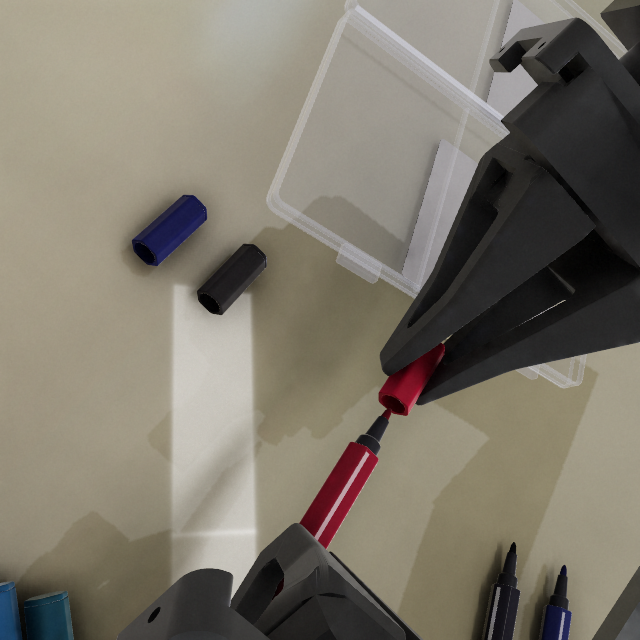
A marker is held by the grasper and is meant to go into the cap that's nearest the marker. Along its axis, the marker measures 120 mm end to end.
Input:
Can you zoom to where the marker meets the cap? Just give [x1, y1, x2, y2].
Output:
[310, 370, 450, 510]
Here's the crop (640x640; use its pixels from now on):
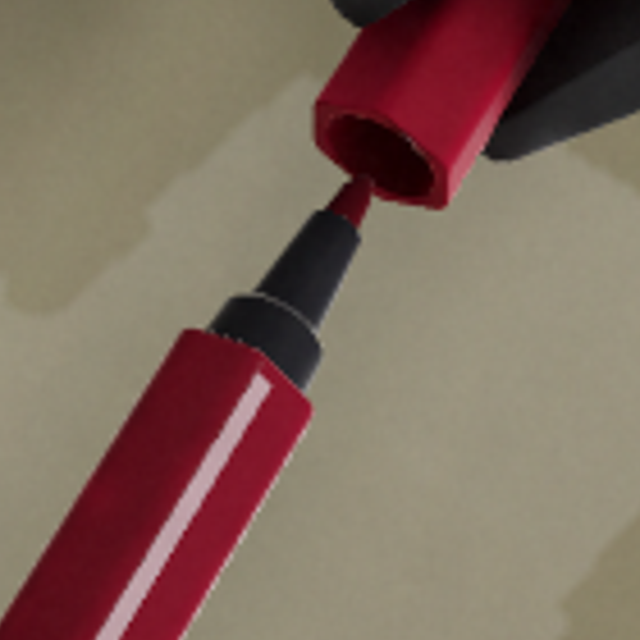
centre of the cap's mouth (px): (378, 157)
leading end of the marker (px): (368, 174)
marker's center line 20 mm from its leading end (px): (225, 410)
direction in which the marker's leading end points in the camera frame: [0.51, -0.69, 0.51]
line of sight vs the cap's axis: 63 degrees
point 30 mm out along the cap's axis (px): (155, 512)
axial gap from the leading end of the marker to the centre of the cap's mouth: 2.4 mm
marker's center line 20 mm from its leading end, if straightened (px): (220, 410)
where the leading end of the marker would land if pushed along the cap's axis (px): (385, 147)
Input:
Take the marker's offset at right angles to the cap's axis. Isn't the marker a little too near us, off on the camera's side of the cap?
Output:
Yes
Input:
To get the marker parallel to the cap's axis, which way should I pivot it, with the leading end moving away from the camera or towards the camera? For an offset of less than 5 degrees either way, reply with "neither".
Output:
neither
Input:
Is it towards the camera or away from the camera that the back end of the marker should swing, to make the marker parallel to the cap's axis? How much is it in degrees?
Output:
1 degree away
